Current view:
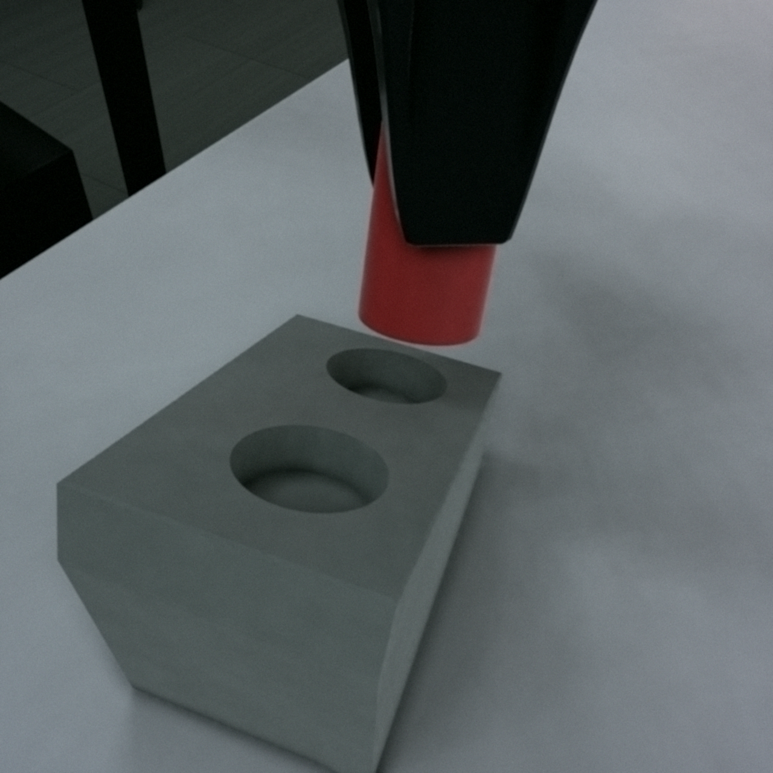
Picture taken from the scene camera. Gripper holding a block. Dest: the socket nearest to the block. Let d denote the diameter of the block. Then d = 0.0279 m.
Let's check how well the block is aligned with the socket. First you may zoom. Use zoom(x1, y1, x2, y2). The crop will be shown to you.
zoom(310, 240, 590, 520)
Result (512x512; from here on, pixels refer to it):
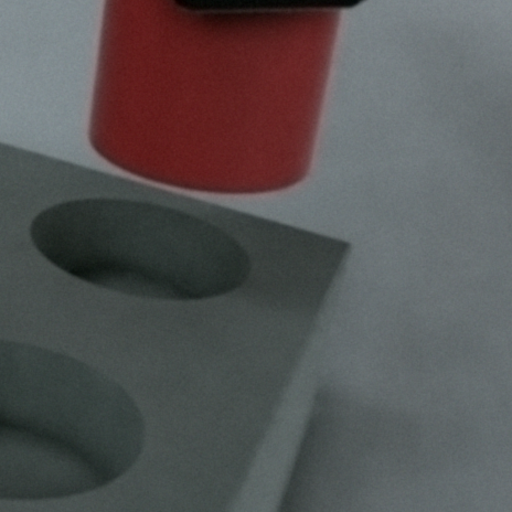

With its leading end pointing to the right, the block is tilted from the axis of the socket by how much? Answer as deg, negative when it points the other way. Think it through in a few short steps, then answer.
Leading end at [199, 152]
10 mm back along its center line: [211, 74]
If it were straight, that would be at [215, 75]
The difference has a component of 3.7 px to the left
At about 8.32 px/mm, that's 3.7 / 8.32 = 0.4 mm
Its back end leans asin(0.4 / 10) = 2° that way, so its leading end points to the right
Final answer: 2

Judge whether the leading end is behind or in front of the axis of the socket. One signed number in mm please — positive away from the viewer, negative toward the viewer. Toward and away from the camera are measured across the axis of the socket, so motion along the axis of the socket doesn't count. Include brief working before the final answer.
Leading end at [199, 152], socket at [141, 245]
Gap along the axis ≈ 14.7 mm
Pushed straight in, it lands at [176, 258]
Its miss has a component of 5.3 px toward the viewer
Scale that way ≈ 3.23 px/mm
Offset = 5.3 / 3.23 = 1.6 mm
Final answer: -1.6

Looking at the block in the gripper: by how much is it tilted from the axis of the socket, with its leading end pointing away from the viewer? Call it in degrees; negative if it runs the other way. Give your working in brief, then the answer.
If it were straight, the block would be seen about 70° from end-on
It's seen about 70° from end-on
Its back end leans 70 - 70 = 0°
Final answer: 0

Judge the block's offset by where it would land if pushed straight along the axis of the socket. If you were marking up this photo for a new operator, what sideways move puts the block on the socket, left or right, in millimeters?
Left, 4.8 mm

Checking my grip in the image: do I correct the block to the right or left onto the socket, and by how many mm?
Left, 4.8 mm

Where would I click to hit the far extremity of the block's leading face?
[205, 117]

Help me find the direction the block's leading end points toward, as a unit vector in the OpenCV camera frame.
[-0.13, 0.90, 0.42]

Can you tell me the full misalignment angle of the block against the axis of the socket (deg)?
3 degrees
